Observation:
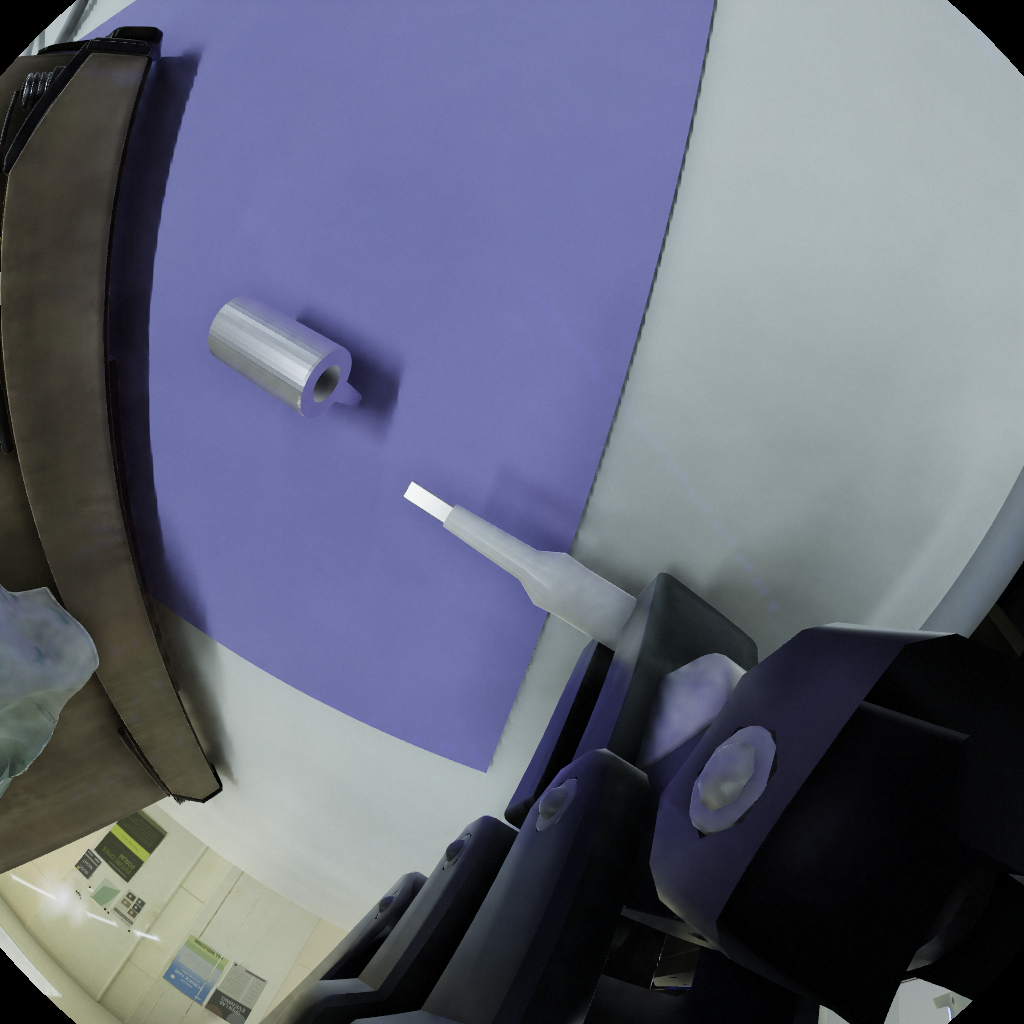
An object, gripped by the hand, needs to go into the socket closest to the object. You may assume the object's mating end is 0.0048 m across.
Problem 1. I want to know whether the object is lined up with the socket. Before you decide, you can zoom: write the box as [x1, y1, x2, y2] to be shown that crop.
[80, 160, 590, 670]
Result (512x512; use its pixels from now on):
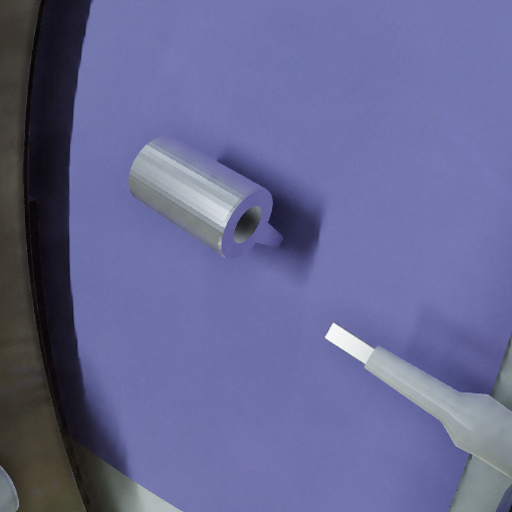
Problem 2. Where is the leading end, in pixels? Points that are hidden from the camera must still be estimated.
x=329, y=329
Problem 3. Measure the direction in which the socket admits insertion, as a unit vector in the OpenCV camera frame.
[-0.85, -0.53, 0.01]
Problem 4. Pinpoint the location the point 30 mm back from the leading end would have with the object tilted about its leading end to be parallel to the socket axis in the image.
x=495, y=433
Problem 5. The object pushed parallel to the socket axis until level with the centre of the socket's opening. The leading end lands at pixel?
x=209, y=251
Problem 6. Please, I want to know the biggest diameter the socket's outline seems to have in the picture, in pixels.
42 px
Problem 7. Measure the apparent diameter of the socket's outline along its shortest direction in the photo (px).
19 px
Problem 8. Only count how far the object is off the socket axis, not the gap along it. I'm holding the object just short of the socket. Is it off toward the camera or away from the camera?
It's off toward the camera.
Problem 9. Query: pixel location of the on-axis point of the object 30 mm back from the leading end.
x=495, y=434
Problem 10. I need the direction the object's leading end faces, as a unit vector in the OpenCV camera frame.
[-0.84, -0.53, 0.02]
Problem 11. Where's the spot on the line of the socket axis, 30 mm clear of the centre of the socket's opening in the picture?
x=385, y=309
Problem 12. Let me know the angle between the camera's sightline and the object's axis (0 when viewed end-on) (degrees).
76 degrees
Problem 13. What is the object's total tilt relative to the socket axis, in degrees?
1 degree
